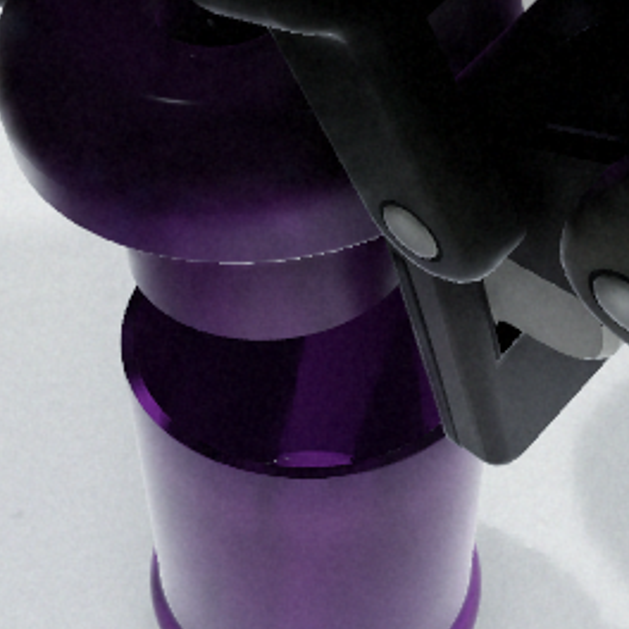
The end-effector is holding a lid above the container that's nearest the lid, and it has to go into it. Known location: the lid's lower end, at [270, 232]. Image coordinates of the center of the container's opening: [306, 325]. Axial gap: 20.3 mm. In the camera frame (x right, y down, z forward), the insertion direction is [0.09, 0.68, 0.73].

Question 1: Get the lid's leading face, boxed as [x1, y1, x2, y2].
[126, 139, 418, 339]

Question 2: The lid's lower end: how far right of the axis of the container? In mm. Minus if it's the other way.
-3

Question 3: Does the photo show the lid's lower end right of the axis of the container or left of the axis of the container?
left

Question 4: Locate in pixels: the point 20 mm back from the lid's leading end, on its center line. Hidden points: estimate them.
[255, 67]

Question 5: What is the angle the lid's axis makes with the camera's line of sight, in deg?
47°

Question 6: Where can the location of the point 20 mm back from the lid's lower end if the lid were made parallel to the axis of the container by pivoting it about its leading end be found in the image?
[261, 67]

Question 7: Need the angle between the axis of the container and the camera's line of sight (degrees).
43°

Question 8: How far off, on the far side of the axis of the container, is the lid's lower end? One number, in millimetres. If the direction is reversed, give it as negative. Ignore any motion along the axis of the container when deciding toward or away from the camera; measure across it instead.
-6

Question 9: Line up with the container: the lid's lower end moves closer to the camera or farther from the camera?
farther

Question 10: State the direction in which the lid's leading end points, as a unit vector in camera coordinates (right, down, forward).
[0.12, 0.68, 0.72]

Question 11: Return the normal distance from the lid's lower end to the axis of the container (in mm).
7 mm
